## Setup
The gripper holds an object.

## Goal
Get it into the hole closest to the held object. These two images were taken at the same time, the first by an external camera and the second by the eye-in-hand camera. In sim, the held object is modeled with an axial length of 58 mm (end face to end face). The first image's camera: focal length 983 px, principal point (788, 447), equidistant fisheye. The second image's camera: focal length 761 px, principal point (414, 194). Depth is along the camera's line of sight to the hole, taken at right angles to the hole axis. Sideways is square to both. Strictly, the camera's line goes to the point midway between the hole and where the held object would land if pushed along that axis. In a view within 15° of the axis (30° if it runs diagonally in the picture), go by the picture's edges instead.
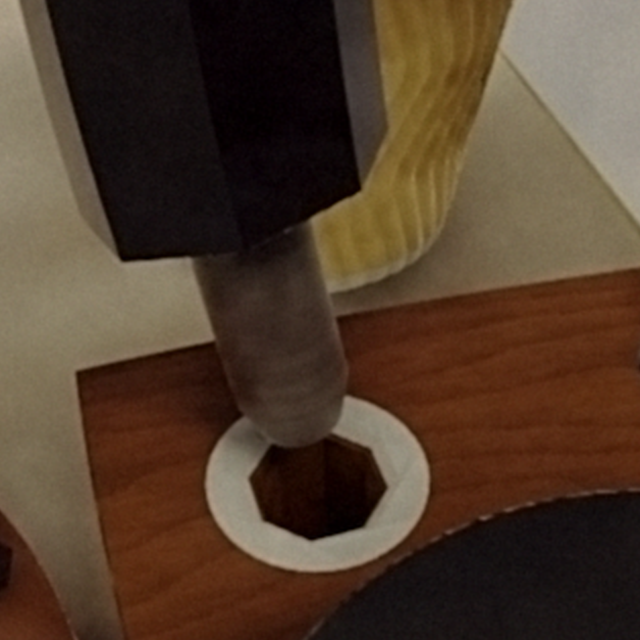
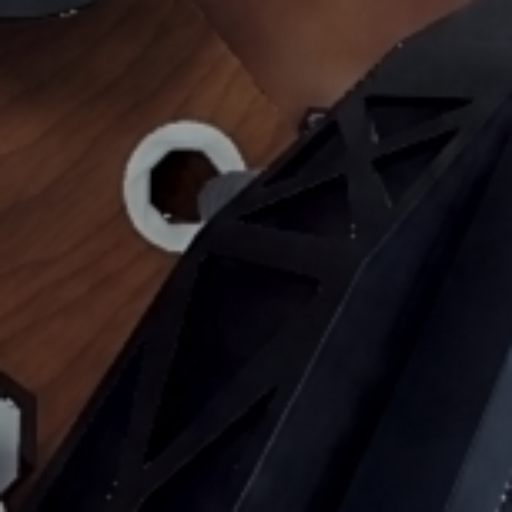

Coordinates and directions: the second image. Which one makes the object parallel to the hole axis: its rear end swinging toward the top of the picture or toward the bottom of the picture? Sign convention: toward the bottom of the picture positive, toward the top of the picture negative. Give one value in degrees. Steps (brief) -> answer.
Leading end at (215, 202)
10 mm back along its center line: (262, 204)
If it were straight, that would be at (249, 207)
The difference has a component of 4.8 px toward the top of the picture
At about 6.92 px/mm, that's 4.8 / 6.92 = 0.7 mm
Its rear end leans asin(0.7 / 10) = 4° that way, so its leading end points toward the bottom of the picture
Final answer: 4

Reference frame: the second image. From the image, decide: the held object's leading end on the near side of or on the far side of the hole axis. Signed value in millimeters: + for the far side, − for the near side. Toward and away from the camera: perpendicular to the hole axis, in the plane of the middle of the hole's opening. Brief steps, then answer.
The second image: leading end at (215, 202), hole at (189, 187)
The first image: leading end at (303, 419), hole at (317, 475)
Let g be the gap along the axis, d the offset away from the second image's camera, and s the offset downward in the second image
s ≈ 1.7 mm
In the second image it looks 4.2 mm out along the axis: 0.43 g + 0.9 d - 0.01 s = 4.2
In the first image it looks 4.9 mm out along the axis: 0.65 g + 0.46 d + 0.61 s = 4.9
Solving: g = 4.0 mm, d = 2.8 mm
Final answer: 2.8

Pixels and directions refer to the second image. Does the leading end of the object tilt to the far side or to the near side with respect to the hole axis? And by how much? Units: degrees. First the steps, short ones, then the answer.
If it were straight, the object would be seen about 28° from end-on
It's seen about 41° from end-on
Its rear end leans 41 - 28 = 13° to the far side, so its leading end points to the near side
Final answer: near side, 13°
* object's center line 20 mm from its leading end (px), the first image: (245, 220)
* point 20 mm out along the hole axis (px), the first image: (317, 296)
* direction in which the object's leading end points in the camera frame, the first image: [-0.09, 0.71, 0.70]
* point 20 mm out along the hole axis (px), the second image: (255, 195)
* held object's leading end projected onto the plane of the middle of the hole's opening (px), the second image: (204, 200)
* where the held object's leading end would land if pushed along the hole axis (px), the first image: (303, 449)
